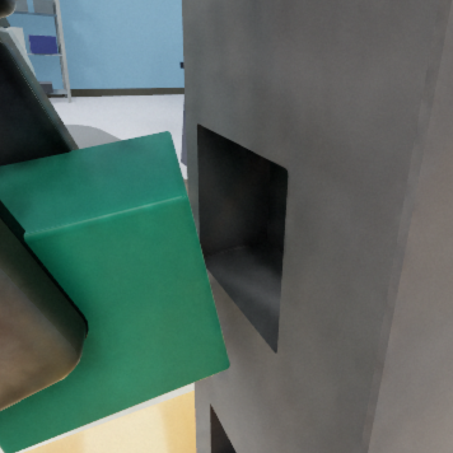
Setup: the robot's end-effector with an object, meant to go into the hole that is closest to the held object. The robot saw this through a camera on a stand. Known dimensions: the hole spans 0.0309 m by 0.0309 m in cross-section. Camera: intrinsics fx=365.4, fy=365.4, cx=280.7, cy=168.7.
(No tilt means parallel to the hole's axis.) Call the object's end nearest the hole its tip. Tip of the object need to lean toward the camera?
No
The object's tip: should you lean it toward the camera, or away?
away
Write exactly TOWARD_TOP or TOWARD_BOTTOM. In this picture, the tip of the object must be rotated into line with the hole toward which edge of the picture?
TOWARD_BOTTOM
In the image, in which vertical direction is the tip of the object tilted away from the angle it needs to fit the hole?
Up
